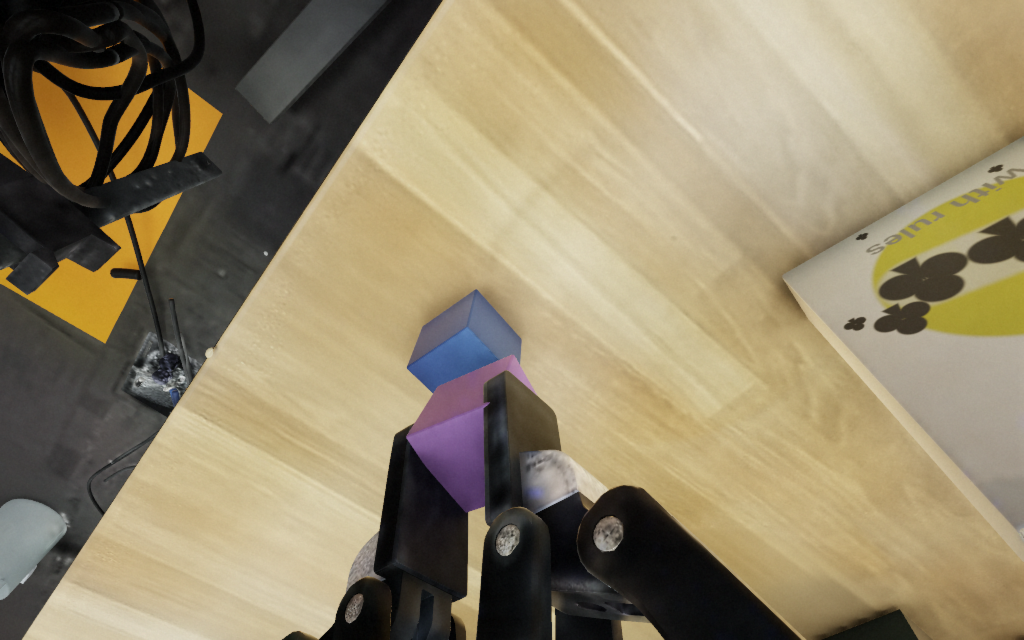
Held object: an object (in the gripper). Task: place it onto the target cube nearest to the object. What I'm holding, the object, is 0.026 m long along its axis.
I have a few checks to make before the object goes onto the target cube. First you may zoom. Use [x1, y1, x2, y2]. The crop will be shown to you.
[340, 250, 690, 600]
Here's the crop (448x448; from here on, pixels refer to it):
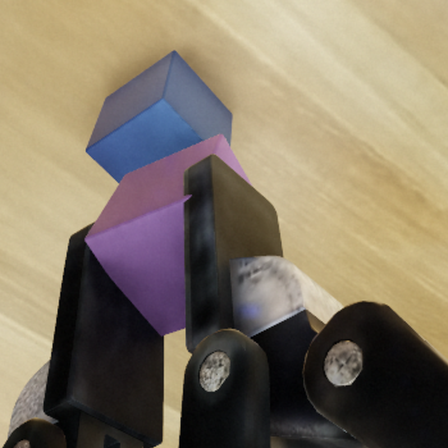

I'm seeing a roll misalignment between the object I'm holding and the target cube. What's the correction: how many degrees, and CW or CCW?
8° CCW

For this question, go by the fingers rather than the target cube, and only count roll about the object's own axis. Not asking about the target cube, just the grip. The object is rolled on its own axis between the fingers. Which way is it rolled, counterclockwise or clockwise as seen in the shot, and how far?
Clockwise, 8°

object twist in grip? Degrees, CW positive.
+8°

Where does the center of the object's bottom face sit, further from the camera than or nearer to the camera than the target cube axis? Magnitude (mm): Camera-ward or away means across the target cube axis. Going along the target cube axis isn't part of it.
nearer, 3.0 mm

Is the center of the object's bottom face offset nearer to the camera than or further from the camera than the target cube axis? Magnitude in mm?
nearer, 3.0 mm

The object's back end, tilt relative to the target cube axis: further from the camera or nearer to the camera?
nearer

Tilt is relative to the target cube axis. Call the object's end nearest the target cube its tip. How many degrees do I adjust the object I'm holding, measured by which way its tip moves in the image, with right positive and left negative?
-8°

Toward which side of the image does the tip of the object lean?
Right

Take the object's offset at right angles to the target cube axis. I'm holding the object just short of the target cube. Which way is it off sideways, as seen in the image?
Right.

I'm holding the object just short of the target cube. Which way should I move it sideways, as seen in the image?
Left.
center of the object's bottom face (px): (200, 200)
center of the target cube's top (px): (157, 161)
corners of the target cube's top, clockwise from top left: (82, 151), (163, 97), (231, 170), (151, 217)
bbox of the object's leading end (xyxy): [123, 131, 277, 262]
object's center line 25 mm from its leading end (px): (173, 270)
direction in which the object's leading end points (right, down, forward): [0.17, -0.37, 0.91]
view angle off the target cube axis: 37°

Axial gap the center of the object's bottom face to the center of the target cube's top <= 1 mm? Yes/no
no
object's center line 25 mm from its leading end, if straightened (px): (190, 286)
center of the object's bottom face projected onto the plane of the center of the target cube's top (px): (205, 158)
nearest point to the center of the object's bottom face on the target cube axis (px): (148, 202)
